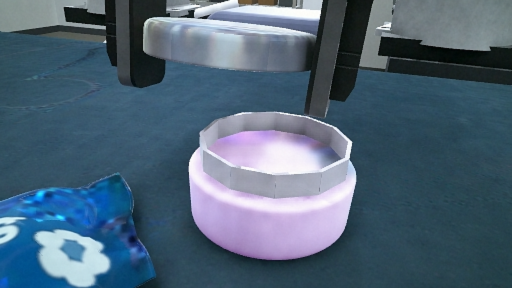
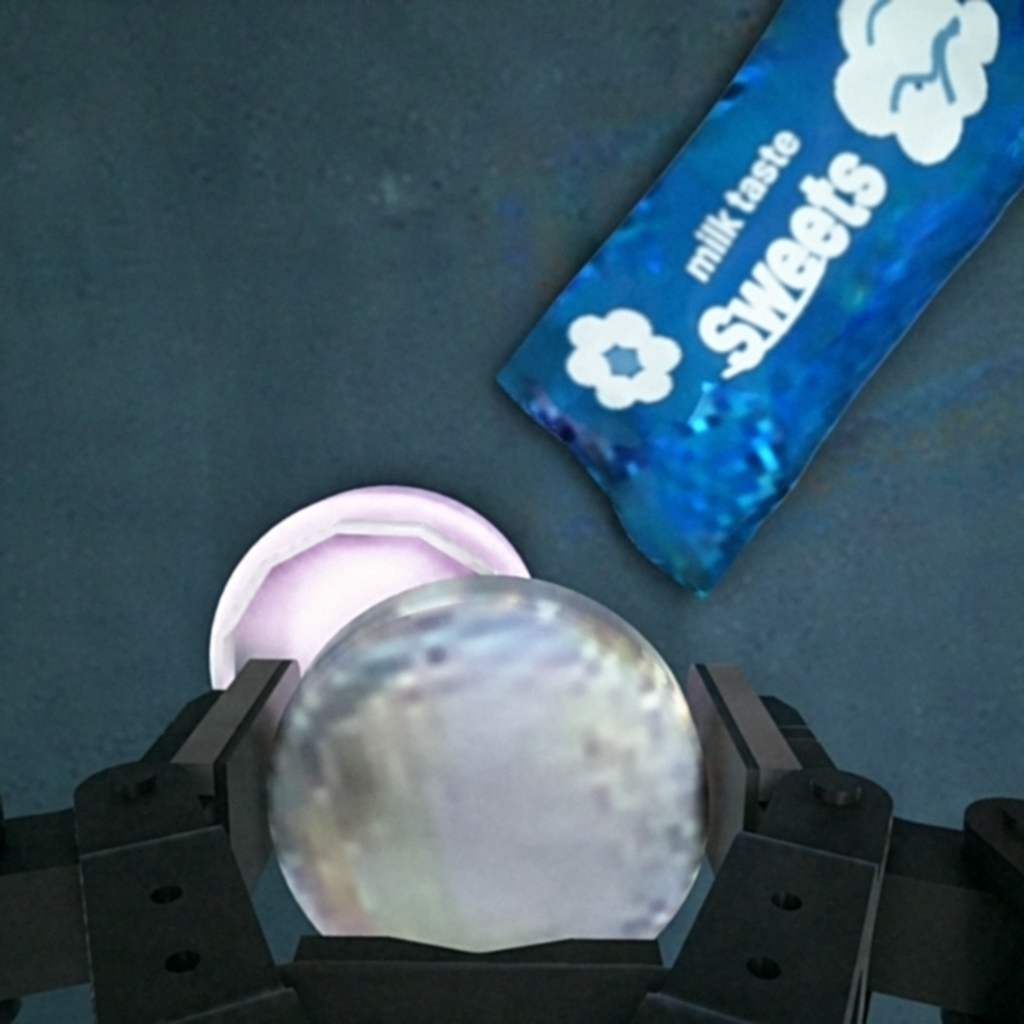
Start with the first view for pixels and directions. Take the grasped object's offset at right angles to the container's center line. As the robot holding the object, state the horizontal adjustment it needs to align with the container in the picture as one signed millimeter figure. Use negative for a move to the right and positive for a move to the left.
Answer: -17 mm
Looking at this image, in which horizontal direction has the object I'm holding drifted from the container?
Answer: To the left.
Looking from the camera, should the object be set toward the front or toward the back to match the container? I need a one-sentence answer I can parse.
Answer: It should be set toward the front.
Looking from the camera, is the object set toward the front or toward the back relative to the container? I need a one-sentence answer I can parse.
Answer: It is set toward the back.
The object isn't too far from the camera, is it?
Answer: Yes, it is.
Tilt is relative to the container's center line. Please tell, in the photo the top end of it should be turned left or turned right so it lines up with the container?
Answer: left
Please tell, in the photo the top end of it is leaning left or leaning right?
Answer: right
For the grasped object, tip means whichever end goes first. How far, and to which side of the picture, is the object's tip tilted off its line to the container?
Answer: 3° to the left
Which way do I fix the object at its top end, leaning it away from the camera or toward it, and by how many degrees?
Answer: Toward the camera, 5°
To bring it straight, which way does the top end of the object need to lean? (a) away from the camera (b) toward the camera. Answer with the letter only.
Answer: b
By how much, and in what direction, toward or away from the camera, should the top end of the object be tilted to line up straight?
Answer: 5° toward the camera
